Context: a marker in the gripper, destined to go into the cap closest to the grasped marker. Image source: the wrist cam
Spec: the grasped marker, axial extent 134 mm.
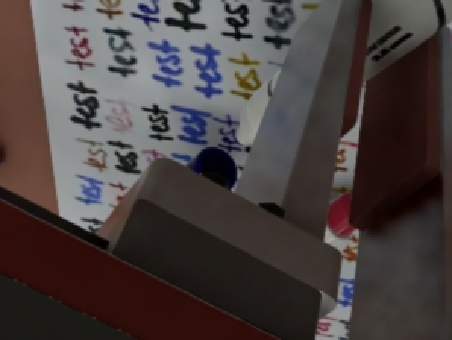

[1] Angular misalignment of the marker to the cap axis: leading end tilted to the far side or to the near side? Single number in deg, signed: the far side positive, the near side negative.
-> 15.9

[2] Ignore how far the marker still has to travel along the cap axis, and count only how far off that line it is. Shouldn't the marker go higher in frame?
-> No

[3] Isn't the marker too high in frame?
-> Yes

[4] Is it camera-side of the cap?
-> Yes.

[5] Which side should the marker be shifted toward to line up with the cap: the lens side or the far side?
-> the far side

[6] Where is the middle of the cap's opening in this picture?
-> [218, 168]

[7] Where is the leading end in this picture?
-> [236, 141]

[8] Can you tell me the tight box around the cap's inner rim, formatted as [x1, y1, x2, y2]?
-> [200, 149, 234, 187]

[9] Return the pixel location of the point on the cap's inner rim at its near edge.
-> [205, 178]

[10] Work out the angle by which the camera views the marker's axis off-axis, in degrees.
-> 28.3°

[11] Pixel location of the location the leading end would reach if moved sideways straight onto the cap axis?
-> [245, 146]

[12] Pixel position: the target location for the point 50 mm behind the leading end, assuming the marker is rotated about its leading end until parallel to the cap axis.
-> [335, 61]

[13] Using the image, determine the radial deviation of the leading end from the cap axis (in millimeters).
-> 3.5 mm
